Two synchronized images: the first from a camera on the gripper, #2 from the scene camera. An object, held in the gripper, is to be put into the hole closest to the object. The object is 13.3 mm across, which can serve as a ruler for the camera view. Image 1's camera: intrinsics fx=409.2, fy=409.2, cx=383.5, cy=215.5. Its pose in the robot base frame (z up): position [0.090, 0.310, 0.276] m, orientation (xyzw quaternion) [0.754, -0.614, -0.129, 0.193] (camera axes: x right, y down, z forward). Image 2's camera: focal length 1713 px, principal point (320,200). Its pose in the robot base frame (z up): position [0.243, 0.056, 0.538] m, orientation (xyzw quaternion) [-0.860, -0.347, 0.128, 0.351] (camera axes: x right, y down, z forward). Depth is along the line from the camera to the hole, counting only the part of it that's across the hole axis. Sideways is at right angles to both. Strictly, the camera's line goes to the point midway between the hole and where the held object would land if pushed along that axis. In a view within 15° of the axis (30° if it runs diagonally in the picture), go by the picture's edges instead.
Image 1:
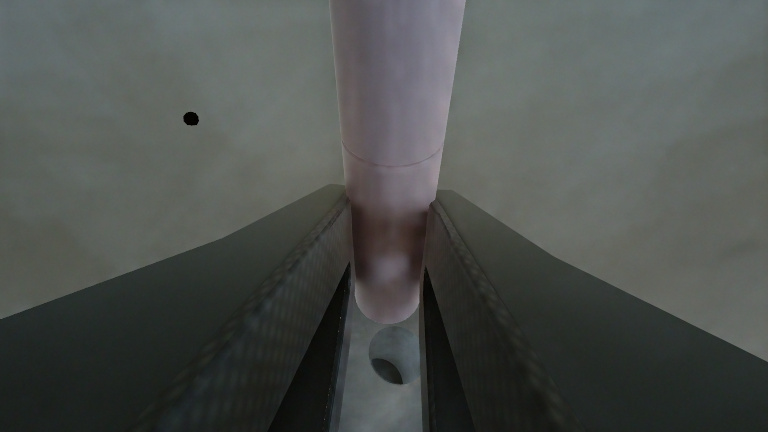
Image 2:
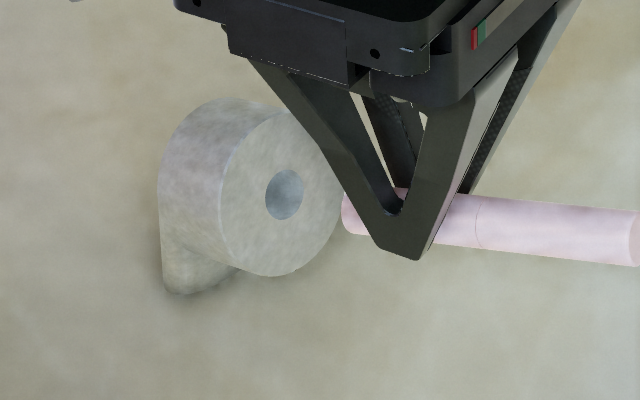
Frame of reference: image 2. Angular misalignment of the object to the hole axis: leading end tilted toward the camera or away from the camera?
Toward
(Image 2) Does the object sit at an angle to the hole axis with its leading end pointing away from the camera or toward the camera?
Toward
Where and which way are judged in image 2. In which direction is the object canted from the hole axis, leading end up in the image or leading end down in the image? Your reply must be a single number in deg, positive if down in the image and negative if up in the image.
7
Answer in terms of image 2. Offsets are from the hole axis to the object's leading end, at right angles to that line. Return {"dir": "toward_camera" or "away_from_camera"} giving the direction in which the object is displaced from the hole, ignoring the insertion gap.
{"dir": "away_from_camera"}
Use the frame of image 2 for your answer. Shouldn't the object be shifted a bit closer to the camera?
Yes
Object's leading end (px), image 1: (387,295)
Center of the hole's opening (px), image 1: (397,354)
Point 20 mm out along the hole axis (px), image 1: (421,317)
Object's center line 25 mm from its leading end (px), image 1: (390,216)
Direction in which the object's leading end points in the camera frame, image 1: [-0.01, 0.65, 0.76]
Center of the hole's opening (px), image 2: (284,194)
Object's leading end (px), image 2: (354,208)
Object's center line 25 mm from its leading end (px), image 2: (433,216)
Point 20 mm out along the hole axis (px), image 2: (334,208)
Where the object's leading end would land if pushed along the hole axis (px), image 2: (306,195)
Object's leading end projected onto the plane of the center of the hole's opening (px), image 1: (370,332)
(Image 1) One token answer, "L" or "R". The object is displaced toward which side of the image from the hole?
L
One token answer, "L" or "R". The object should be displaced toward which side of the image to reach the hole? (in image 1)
R
